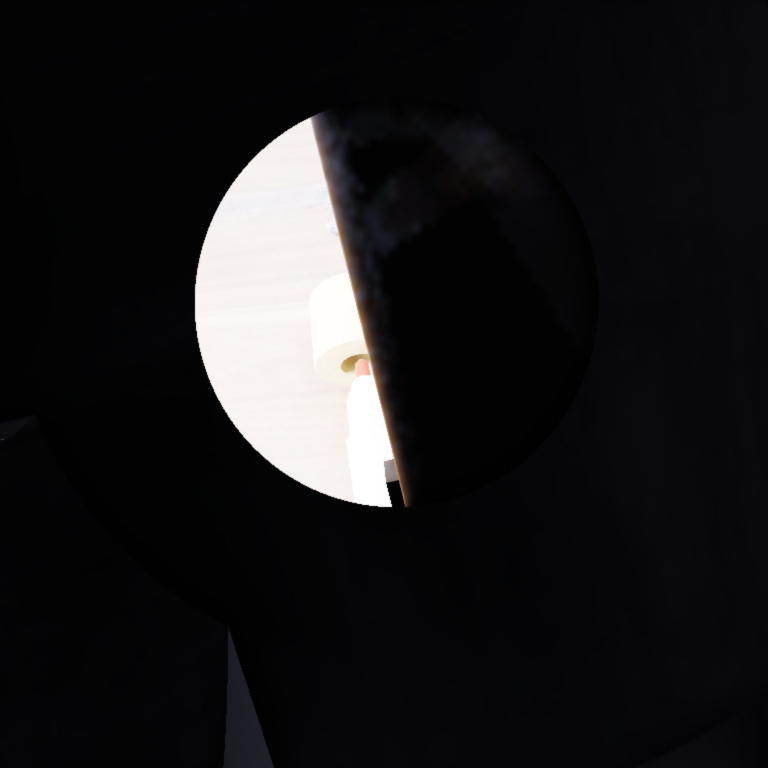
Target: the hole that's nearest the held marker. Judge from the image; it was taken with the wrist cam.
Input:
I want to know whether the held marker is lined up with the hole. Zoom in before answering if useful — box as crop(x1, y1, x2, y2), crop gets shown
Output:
crop(190, 220, 470, 500)
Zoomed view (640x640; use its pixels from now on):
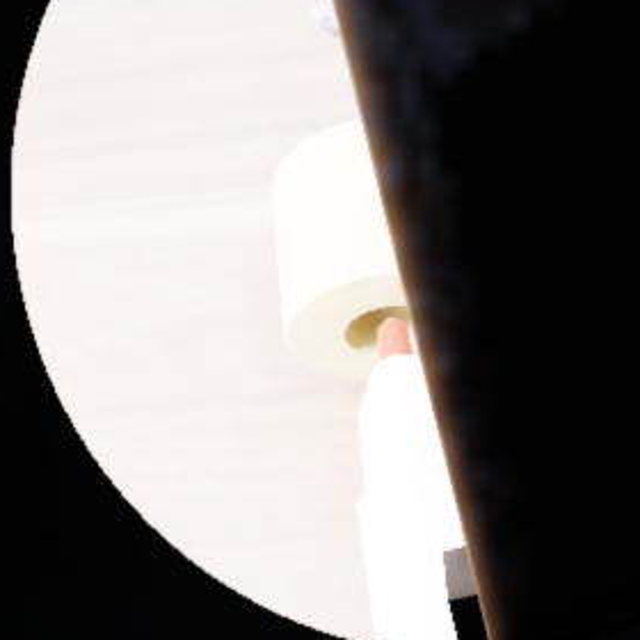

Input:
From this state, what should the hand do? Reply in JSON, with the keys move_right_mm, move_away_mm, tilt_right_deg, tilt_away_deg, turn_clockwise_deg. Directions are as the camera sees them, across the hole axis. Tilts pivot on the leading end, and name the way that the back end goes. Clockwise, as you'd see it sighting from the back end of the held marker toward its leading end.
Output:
{"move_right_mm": 0.0, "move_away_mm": 9.6, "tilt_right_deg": -2, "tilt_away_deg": 1, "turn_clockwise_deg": 0}
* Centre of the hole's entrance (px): [392, 331]
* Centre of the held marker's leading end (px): [390, 317]
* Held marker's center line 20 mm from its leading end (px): [412, 445]
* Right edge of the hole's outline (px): [439, 324]
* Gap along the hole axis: 3.3 mm
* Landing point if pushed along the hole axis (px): [387, 297]
